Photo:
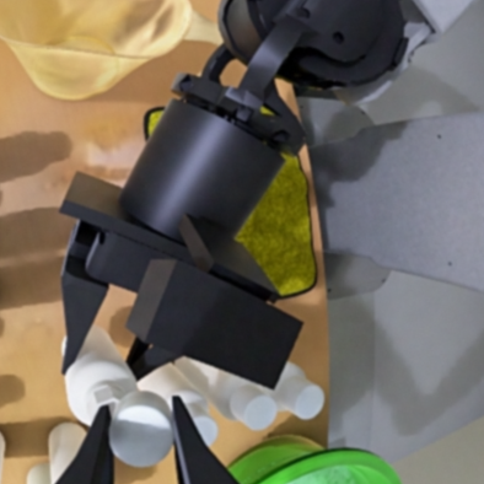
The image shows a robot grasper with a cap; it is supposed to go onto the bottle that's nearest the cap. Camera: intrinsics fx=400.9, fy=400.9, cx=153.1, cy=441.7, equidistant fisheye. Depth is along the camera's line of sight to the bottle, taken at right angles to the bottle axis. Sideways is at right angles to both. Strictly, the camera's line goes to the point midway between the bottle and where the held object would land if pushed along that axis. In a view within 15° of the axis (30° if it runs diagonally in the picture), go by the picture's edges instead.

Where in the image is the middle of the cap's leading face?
(142, 418)
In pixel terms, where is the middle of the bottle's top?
(112, 419)
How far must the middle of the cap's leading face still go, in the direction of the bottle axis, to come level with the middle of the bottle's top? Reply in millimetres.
9.2 mm
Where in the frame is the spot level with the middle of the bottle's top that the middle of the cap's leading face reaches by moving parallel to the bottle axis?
(138, 410)
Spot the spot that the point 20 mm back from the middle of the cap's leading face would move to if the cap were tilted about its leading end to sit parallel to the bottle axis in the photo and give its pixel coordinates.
(154, 440)
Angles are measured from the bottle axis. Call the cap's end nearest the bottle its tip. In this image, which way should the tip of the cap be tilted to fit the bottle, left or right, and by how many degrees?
Left, 11 degrees
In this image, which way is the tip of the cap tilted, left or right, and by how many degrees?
Right, 11 degrees
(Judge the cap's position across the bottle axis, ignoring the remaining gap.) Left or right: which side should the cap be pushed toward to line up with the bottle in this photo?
left
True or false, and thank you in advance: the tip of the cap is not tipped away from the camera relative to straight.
False
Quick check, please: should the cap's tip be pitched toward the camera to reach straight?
Yes
